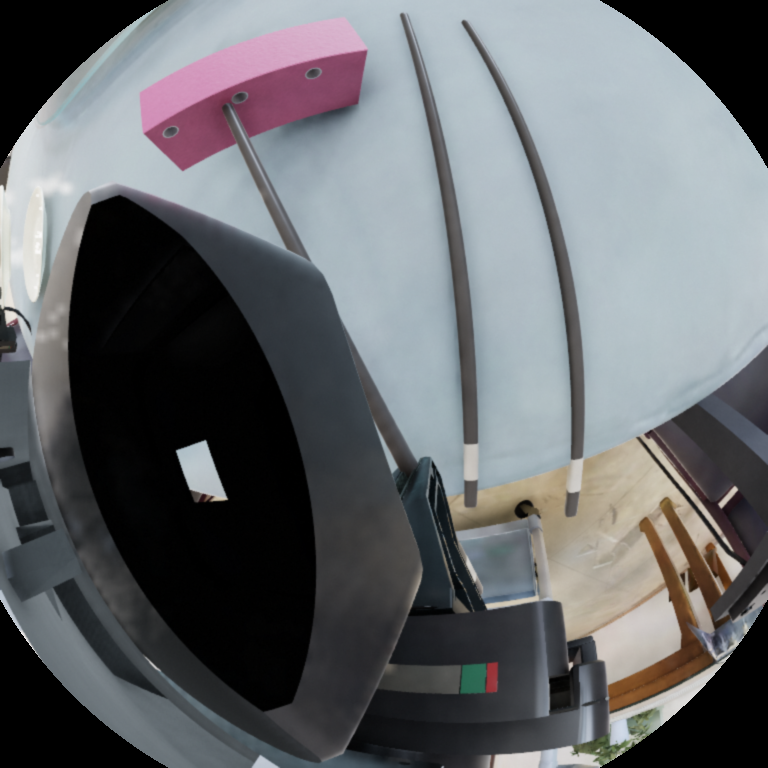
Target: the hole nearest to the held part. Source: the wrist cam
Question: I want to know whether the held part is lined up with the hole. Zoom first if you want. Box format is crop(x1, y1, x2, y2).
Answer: crop(170, 80, 270, 180)
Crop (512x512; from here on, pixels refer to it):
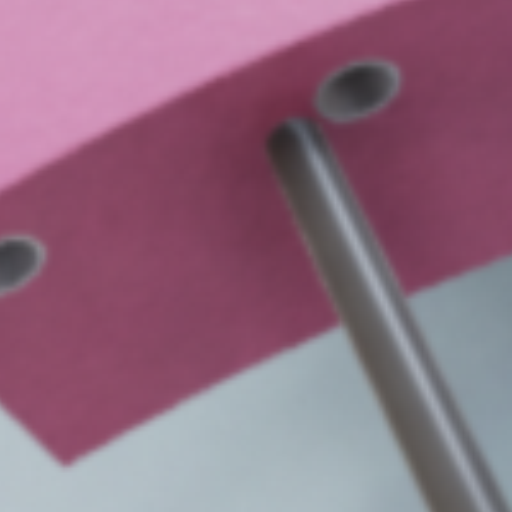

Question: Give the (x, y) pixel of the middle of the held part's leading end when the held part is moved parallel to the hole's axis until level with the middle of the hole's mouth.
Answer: [286, 124]

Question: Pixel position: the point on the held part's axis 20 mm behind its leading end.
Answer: [370, 303]

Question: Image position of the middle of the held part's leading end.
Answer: [288, 131]

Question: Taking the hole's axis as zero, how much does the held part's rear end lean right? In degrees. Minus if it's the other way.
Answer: 5

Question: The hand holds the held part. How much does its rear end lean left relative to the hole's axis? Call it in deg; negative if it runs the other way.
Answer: -5

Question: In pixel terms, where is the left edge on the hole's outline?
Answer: [320, 104]

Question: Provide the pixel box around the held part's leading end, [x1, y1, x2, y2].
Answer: [260, 110, 316, 151]

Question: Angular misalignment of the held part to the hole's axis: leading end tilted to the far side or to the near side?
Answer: Near side

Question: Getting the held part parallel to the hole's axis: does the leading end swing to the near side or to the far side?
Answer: Far side

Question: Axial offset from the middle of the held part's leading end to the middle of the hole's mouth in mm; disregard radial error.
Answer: 0.8 mm

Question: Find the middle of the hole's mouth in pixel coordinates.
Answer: [357, 90]
